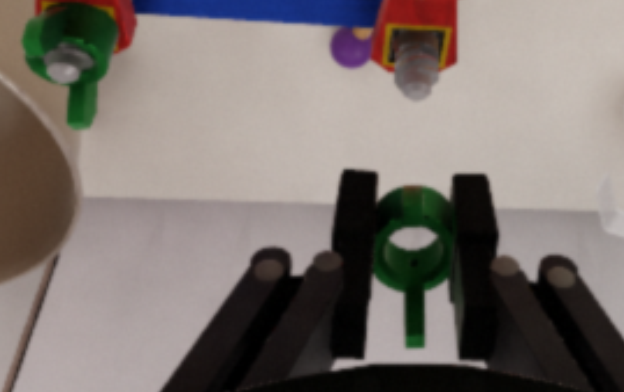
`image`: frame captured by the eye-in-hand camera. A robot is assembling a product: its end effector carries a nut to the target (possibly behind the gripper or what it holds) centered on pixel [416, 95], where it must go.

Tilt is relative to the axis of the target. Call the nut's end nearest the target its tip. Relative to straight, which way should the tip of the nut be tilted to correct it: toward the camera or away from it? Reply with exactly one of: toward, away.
toward
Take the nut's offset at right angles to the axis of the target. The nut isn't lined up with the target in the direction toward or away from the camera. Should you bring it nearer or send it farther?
Nearer
